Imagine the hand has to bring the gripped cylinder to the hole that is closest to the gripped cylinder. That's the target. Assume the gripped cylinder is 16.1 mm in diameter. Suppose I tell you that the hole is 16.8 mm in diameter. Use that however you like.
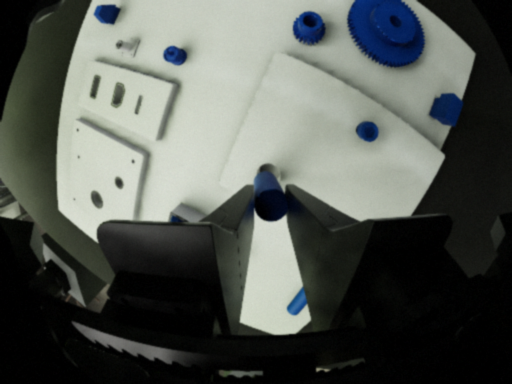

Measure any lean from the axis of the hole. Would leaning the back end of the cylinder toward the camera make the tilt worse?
Yes
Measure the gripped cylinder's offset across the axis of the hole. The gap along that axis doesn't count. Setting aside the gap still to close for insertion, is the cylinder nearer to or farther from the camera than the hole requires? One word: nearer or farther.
farther
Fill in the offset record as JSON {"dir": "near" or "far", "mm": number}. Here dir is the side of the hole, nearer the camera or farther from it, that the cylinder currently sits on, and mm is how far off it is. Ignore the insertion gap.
{"dir": "far", "mm": 3.6}
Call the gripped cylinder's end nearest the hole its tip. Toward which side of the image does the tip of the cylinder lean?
Left
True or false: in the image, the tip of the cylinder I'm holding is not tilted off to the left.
False
